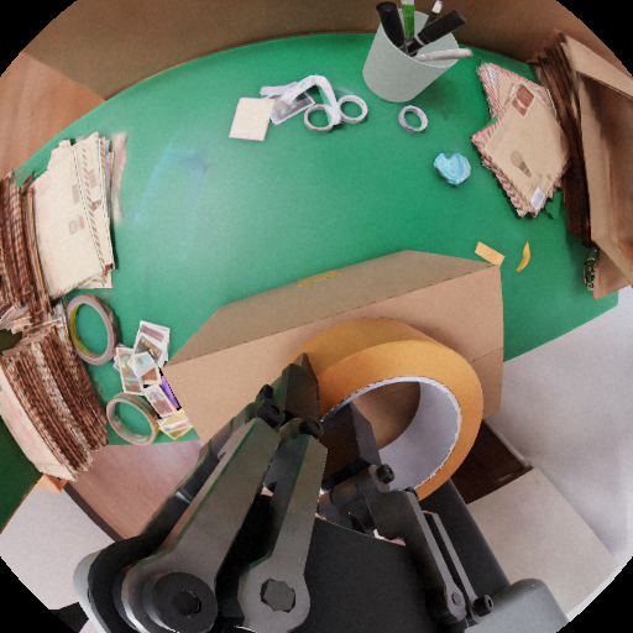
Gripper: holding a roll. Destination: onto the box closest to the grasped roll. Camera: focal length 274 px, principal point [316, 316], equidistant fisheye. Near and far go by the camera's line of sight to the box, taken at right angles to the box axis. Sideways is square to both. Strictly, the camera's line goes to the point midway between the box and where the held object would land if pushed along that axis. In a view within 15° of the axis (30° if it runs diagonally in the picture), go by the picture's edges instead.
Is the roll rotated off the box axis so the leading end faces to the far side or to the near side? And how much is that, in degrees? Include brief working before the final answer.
Leading end at [364, 408]
30 mm back along its center line: [381, 437]
If it were straight, that would be at [377, 440]
The difference has a component of 1.5 px to the near side
At about 1.32 px/mm, that's 1.5 / 1.32 = 1.1 mm
Its rear end leans asin(1.1 / 30) = 2° that way, so its leading end points to the far side
Answer: far side, 2 degrees
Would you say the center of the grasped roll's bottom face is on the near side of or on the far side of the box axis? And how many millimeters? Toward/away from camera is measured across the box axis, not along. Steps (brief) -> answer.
Leading end at [364, 408], box at [361, 403]
Gap along the axis ≈ 8.4 mm
Pushed straight on, it lands at [360, 400]
Its miss has a component of 2.9 px to the near side
Scale that way ≈ 1.25 px/mm
Offset = 2.9 / 1.25 = 2.3 mm
Answer: near side, 2.3 mm
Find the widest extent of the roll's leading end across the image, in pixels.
181 px
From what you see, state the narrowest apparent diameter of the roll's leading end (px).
146 px
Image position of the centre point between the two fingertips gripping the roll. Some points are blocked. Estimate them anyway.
[314, 366]
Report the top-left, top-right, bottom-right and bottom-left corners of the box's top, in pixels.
[159, 368], [499, 263], [500, 410], [240, 494]
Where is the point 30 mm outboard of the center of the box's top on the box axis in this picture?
[373, 433]
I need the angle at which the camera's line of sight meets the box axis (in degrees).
37 degrees
